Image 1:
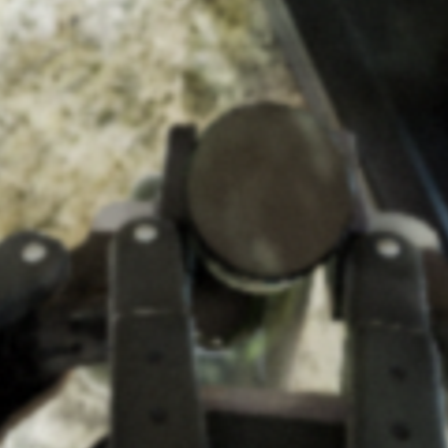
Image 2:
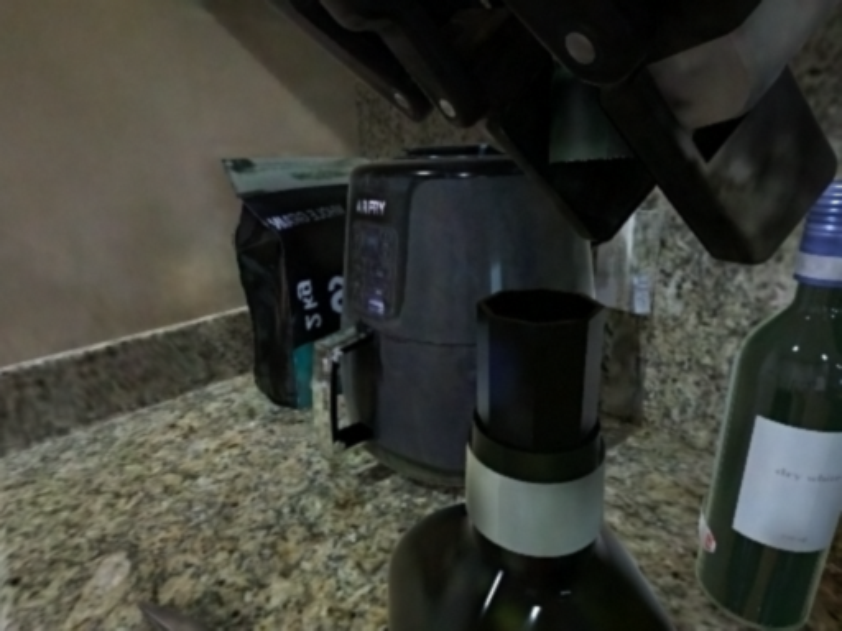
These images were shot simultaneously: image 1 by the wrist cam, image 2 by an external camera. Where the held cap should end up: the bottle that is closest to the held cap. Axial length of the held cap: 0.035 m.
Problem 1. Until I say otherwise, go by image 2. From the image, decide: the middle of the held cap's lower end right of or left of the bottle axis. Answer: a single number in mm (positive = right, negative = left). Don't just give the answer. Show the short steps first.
Leading end at [636, 159], bottle at [539, 304]
Gap along the axis ≈ 27.4 mm
Pushed straight on, it lands at [622, 303]
Its miss has a component of 83.3 px right
Scale that way ≈ 5.22 px/mm
Offset = 83.3 / 5.22 = 16.0 mm
Final answer: 16.0

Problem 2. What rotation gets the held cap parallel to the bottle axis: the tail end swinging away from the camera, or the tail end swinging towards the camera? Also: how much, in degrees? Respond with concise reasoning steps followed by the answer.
If it were straight, the held cap would be seen about 88° from end-on
It's seen about 91° from end-on
Its tail end leans 91 - 88 = 3° away from the camera, so its leading end points towards the camera
Final answer: 3 degrees towards

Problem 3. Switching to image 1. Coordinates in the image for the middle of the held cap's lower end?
[259, 214]

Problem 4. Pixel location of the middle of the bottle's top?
[218, 291]

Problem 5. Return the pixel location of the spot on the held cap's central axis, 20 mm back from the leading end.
[264, 199]

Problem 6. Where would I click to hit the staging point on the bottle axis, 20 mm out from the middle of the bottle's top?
[223, 289]

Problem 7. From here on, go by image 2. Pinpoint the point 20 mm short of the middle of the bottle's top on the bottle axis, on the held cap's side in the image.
[543, 204]

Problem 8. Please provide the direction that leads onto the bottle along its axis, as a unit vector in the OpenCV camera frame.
[0.05, 0.94, 0.33]

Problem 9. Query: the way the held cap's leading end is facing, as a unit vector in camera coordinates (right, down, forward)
[0.04, 0.96, 0.27]

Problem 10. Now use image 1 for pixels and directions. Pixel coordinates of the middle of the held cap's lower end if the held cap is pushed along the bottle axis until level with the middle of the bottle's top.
[247, 227]

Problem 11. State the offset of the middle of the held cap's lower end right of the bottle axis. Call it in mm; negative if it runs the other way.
7.5

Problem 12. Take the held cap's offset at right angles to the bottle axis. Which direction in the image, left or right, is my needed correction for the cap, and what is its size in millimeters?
Left, 7.5 mm
